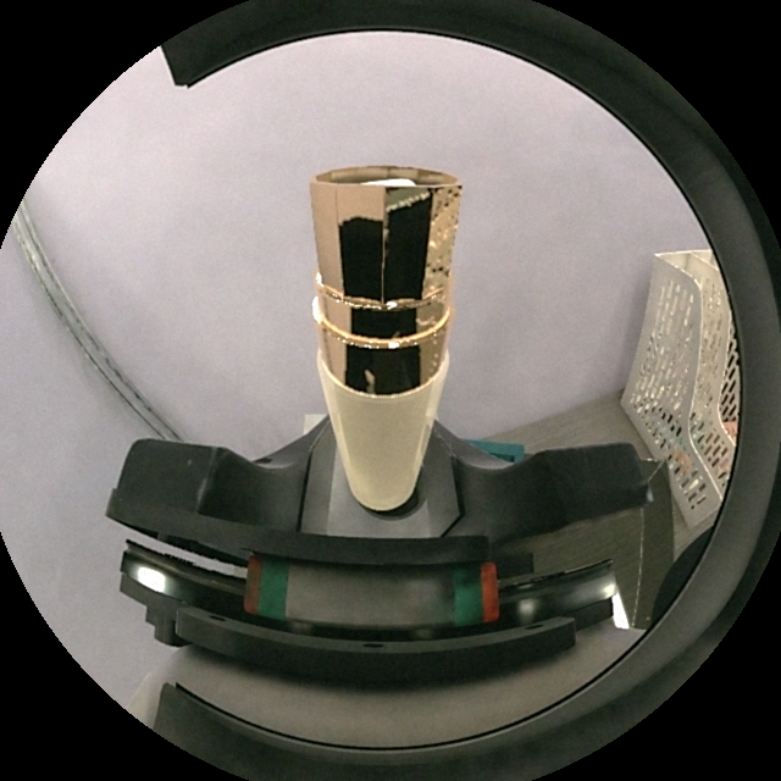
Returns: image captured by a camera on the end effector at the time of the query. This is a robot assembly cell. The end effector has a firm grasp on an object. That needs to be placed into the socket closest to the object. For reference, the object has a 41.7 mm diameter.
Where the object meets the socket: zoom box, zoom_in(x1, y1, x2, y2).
zoom_in(210, 260, 550, 600)
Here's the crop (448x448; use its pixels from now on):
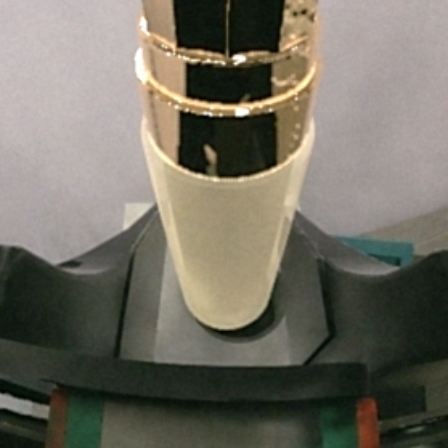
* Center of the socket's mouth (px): [238, 295]
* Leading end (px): [226, 288]
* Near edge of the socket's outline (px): [237, 338]
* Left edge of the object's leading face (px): [184, 286]
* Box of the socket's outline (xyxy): [194, 255, 282, 338]
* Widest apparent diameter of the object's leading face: 85 px
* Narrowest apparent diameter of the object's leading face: 78 px
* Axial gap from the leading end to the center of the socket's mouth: 0.3 mm
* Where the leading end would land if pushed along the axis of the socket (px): [226, 289]
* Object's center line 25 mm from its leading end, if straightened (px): [226, 269]
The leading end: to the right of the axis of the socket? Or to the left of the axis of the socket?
Left
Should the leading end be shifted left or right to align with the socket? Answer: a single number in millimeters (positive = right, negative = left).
6.0
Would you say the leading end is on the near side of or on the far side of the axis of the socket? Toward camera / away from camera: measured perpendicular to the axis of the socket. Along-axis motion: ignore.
Far side
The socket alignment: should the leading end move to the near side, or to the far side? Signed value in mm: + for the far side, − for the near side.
-3.0
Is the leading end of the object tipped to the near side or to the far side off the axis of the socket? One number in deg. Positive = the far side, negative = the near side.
-1
